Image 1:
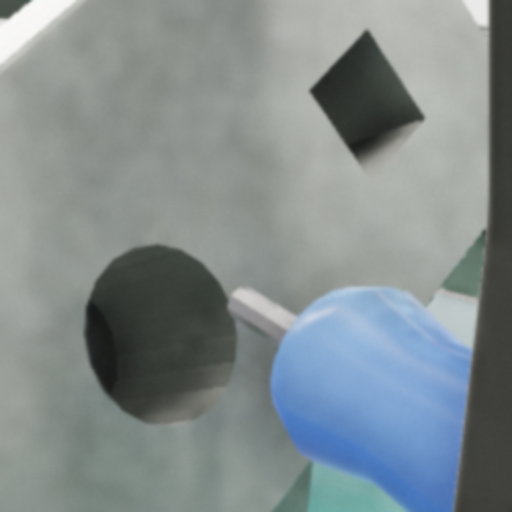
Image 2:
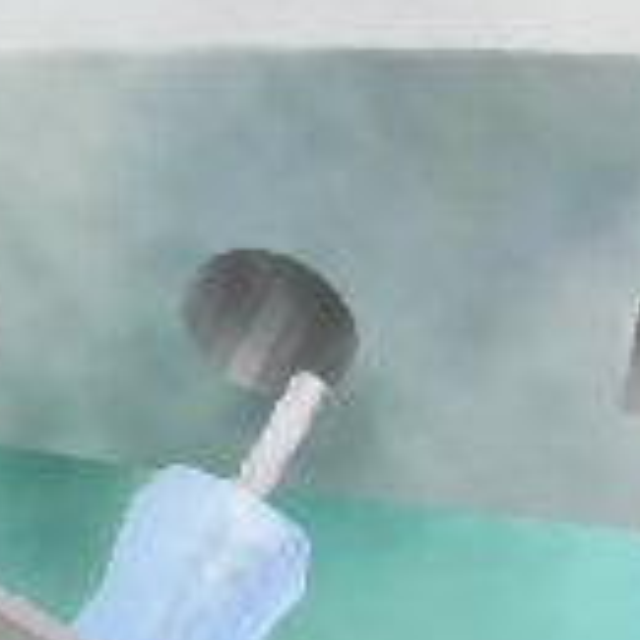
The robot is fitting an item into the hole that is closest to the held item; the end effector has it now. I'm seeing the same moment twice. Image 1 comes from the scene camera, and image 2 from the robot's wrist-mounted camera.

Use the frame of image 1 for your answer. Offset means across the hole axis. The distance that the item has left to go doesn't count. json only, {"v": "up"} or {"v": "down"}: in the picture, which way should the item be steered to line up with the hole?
{"v": "down"}
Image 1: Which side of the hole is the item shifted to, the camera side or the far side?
The far side, 7.2 mm.
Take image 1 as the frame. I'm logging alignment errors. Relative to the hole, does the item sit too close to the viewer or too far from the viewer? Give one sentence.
It sits too far from the viewer.
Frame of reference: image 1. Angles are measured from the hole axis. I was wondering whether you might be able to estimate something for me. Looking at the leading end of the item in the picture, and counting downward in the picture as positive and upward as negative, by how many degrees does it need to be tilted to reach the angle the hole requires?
+30.3°
